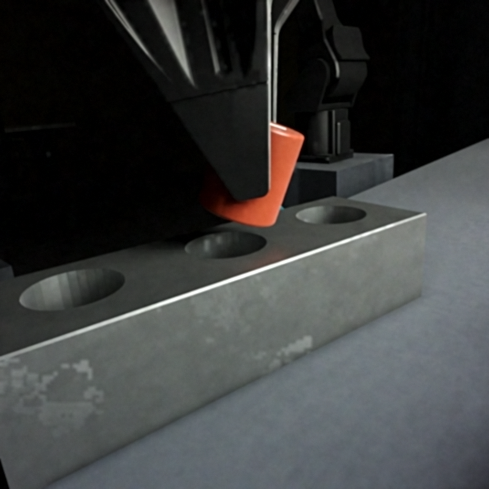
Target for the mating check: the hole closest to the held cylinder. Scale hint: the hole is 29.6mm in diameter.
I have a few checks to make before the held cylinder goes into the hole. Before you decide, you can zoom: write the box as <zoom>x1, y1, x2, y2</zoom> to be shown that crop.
<zoom>140, 150, 310, 320</zoom>
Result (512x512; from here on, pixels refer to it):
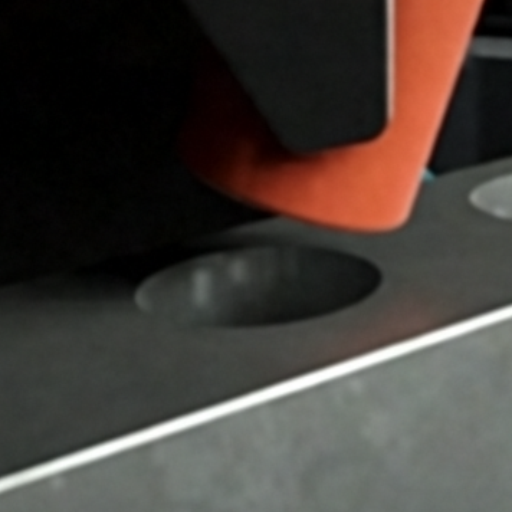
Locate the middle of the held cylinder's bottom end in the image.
(291, 184)
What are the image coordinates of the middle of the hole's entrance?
(259, 283)
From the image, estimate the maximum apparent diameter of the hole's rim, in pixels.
247
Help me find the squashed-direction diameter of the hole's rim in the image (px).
79
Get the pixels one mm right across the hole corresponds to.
8.4
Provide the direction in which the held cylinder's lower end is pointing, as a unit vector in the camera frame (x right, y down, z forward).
[-0.31, 0.89, 0.34]
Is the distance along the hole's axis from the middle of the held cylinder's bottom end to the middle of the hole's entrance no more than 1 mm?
no
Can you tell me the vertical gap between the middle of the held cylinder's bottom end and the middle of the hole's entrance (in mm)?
11.2
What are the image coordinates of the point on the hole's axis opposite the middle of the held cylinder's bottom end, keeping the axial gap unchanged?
(251, 193)
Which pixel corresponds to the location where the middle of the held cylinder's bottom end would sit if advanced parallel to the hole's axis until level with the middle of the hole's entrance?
(297, 273)
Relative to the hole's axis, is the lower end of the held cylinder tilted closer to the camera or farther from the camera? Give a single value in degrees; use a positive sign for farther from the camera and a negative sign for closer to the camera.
3
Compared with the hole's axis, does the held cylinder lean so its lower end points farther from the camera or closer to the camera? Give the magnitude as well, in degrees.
3 degrees farther
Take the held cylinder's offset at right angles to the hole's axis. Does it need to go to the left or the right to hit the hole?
left
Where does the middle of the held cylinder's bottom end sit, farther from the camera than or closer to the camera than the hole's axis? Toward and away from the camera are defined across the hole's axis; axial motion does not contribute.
farther
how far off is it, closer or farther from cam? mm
farther, 2.7 mm
